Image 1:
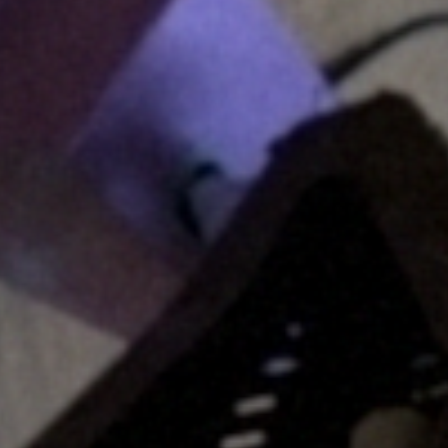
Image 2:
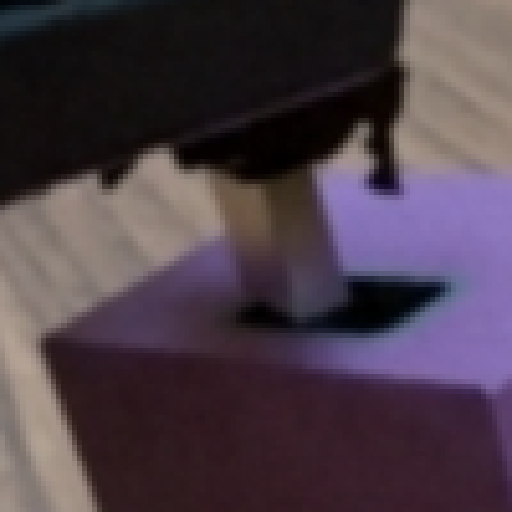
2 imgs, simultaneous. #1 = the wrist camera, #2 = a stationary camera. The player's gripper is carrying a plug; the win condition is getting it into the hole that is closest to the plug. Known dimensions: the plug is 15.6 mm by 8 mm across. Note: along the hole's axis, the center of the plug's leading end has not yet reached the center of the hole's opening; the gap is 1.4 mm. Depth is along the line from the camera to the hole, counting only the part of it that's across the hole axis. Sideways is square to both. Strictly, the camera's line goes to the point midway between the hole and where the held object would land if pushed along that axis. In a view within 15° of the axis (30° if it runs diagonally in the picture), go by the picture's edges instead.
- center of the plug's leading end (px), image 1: [214, 222]
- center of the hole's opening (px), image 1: [224, 221]
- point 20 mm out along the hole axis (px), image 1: [343, 238]
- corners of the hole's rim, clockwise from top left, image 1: [206, 152], [274, 231], [241, 288], [169, 211]
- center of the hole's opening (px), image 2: [340, 302]
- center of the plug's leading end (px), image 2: [295, 294]
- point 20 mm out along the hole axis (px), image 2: [270, 57]
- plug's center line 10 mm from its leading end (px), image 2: [260, 174]
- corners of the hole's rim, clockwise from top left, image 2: [222, 322], [303, 272], [462, 282], [381, 337]
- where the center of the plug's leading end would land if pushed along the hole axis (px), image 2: [300, 311]
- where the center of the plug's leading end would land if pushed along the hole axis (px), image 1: [206, 221]

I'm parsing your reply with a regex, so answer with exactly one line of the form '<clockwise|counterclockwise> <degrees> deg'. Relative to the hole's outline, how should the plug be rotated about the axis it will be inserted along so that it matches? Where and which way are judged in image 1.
counterclockwise 22 deg

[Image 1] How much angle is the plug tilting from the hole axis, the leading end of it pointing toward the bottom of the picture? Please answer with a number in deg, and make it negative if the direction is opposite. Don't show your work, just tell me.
0

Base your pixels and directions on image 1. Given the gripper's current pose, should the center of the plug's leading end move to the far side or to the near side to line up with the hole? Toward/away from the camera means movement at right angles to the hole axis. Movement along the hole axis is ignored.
far side
